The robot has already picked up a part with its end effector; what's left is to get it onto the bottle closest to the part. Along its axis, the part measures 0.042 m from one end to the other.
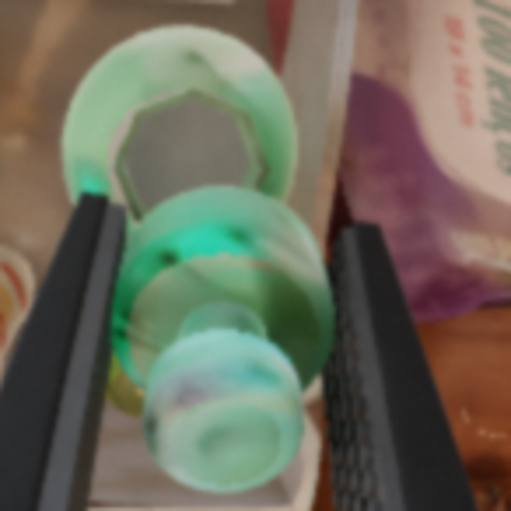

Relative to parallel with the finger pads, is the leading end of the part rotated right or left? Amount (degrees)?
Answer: 0°
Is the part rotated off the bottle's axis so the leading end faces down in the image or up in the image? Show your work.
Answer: Leading end at (222, 280)
30 mm back along its center line: (223, 386)
If it were straight, that would be at (247, 337)
The difference has a component of 50.2 px down in the image
At about 7.15 px/mm, that's 50.2 / 7.15 = 7.0 mm
Its tail end leans asin(7.0 / 30) = 13° that way, so its leading end points up in the image
Answer: up
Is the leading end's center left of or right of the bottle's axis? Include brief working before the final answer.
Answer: Leading end at (222, 280), bottle at (192, 167)
Gap along the axis ≈ 15.0 mm
Pushed straight on, it lands at (213, 259)
Its miss has a component of 20.2 px right
Scale that way ≈ 5.53 px/mm
Offset = 20.2 / 5.53 = 3.7 mm
Answer: right
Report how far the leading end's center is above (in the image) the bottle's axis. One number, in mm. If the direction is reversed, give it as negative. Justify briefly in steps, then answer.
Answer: Leading end at (222, 280), bottle at (192, 167)
Gap along the axis ≈ 15.0 mm
Pushed straight on, it lands at (213, 259)
Its miss has a component of 92.8 px down in the image
Scale that way ≈ 5.45 px/mm
Offset = 92.8 / 5.45 = 17.0 mm
Answer: -17.0
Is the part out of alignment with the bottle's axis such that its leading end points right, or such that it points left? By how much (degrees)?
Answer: 6° right
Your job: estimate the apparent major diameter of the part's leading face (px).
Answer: 204
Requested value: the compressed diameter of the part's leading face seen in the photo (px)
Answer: 178
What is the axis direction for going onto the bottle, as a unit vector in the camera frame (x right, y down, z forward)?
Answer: [-0.15, -0.02, 0.99]
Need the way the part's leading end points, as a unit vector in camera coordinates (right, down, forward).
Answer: [-0.05, -0.25, 0.97]
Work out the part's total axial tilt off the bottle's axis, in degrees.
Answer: 15
